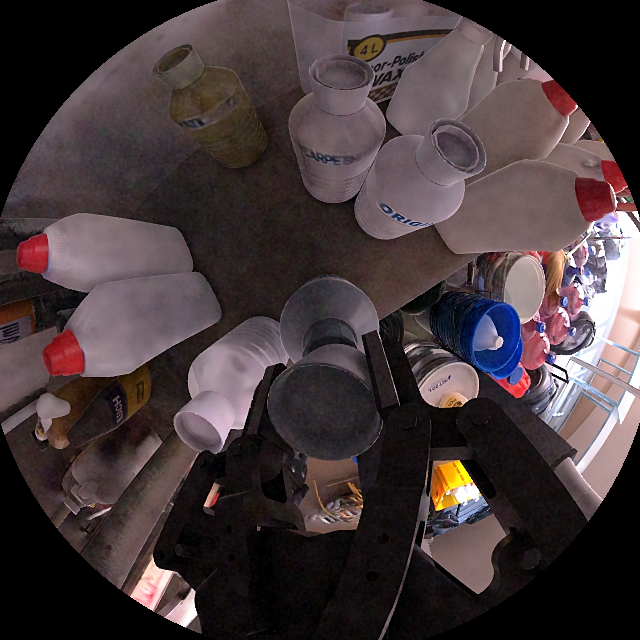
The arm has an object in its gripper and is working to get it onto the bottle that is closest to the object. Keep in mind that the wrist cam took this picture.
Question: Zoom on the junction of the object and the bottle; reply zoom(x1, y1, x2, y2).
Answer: zoom(250, 310, 410, 470)
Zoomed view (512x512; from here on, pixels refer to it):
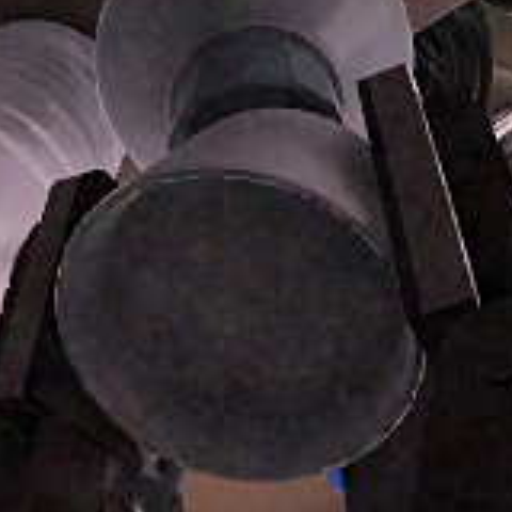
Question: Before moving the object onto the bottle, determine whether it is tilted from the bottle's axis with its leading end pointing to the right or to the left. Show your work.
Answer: Leading end at (281, 228)
30 mm back along its center line: (235, 333)
If it were straight, that would be at (294, 352)
The difference has a component of 57.2 px to the left
At about 8.89 px/mm, that's 57.2 / 8.89 = 6.4 mm
Its rear end leans asin(6.4 / 30) = 12° that way, so its leading end points to the right
So: right
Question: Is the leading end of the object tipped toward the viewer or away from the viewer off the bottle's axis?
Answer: away
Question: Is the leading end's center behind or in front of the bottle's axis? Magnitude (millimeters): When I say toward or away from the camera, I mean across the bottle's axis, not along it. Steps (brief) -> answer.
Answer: Leading end at (281, 228), bottle at (261, 165)
Gap along the axis ≈ 23.4 mm
Pushed straight on, it lands at (275, 166)
Its miss has a component of 2.2 px away from the viewer
Scale that way ≈ 5.13 px/mm
Offset = 2.2 / 5.13 = 0.4 mm
So: 0.4 mm behind
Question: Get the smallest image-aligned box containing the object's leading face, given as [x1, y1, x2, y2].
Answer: [161, 105, 410, 336]
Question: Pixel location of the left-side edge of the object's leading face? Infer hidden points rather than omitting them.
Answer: (161, 227)
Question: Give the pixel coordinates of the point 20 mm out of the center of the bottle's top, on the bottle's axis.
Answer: (264, 217)
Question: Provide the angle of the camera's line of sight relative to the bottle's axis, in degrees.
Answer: 24
